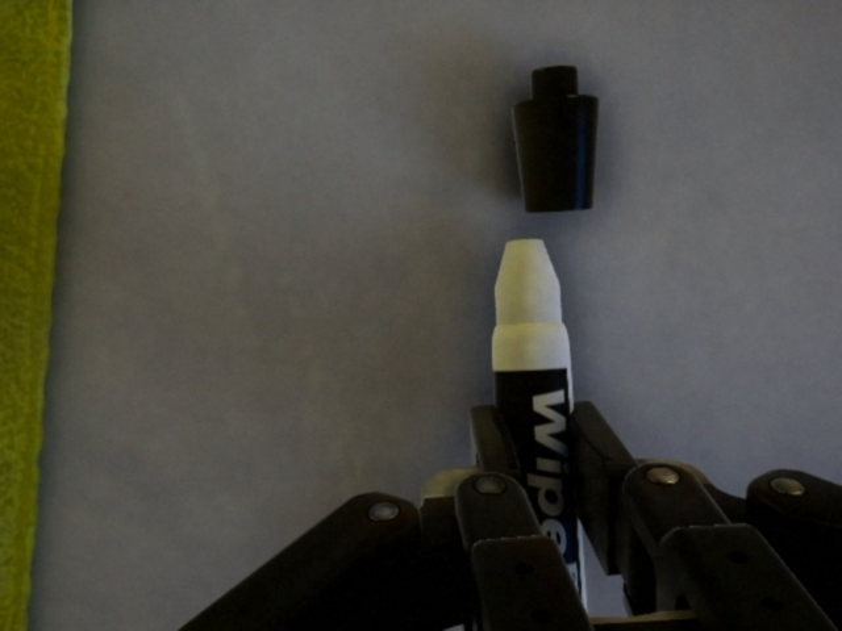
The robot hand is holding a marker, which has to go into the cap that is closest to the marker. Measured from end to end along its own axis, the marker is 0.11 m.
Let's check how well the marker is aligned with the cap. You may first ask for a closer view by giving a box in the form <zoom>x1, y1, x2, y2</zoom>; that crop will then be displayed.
<zoom>350, 120, 670, 440</zoom>
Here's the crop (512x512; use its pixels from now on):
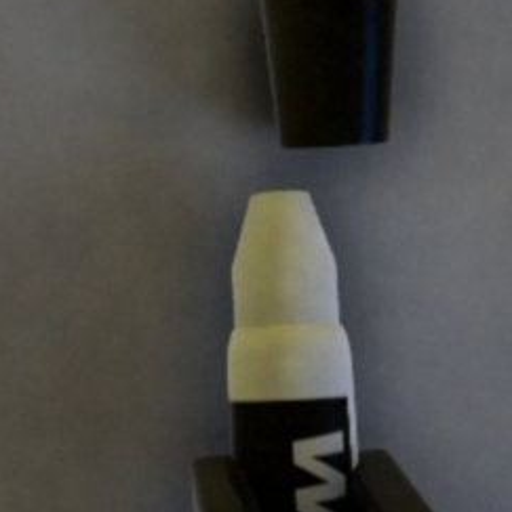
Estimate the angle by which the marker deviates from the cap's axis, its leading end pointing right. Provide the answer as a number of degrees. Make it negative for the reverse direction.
-1
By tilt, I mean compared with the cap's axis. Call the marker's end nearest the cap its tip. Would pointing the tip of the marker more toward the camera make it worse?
No
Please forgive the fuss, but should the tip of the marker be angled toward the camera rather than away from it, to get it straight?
Yes
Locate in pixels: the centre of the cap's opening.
(334, 142)
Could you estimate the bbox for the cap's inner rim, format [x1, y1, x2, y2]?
[281, 139, 387, 146]
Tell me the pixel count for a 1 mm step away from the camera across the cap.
0.3
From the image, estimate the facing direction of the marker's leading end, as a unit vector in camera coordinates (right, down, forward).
[-0.05, -1.00, 0.05]
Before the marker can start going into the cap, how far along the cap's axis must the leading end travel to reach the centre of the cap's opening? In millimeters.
6.8 mm
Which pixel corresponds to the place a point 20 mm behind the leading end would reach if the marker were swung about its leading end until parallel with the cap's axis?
(284, 334)
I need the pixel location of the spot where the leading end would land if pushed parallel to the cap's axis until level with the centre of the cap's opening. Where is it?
(277, 146)
